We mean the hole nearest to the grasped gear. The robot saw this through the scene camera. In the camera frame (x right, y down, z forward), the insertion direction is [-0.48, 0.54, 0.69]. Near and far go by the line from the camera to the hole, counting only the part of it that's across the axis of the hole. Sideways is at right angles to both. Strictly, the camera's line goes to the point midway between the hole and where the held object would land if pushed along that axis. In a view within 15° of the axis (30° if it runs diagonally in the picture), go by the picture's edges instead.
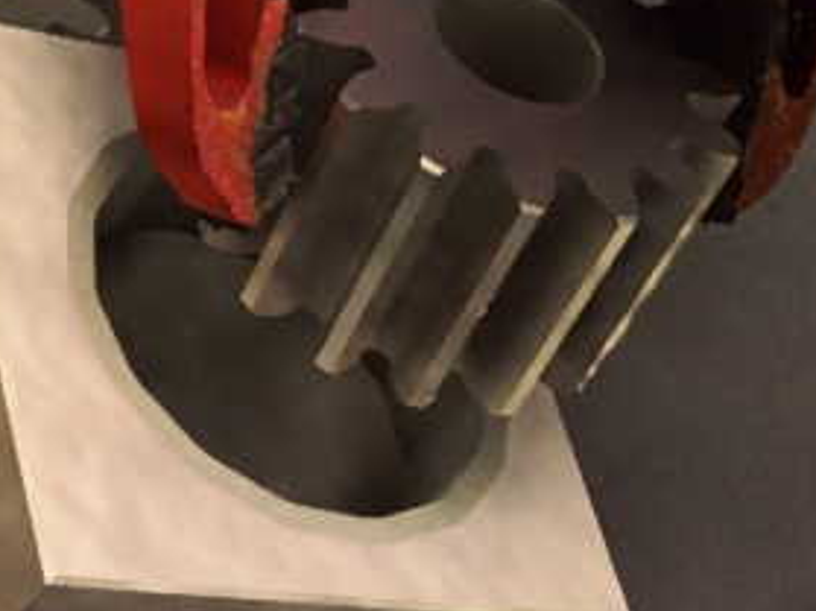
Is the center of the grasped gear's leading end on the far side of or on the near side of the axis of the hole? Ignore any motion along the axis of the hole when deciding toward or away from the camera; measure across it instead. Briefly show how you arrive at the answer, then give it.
Leading end at (408,240), hole at (295,320)
Gap along the axis ≈ 14.8 mm
Pushed straight in, it lands at (324,331)
Its miss has a component of 12.2 px to the far side
Scale that way ≈ 6.72 px/mm
Offset = 12.2 / 6.72 = 1.8 mm
Final answer: far side
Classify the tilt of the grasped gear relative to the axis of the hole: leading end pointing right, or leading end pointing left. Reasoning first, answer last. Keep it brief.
Leading end at (408,240)
20 mm back along its center line: (495,83)
If it were straight, that would be at (534,105)
The difference has a component of 43.4 px left
At about 11.52 px/mm, that's 43.4 / 11.52 = 3.8 mm
Its tail end leans asin(3.8 / 20) = 11° that way, so its leading end points right
Final answer: right
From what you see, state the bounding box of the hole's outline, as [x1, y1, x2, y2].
[94, 139, 485, 518]
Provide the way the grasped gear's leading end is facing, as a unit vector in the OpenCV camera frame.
[-0.31, 0.63, 0.72]
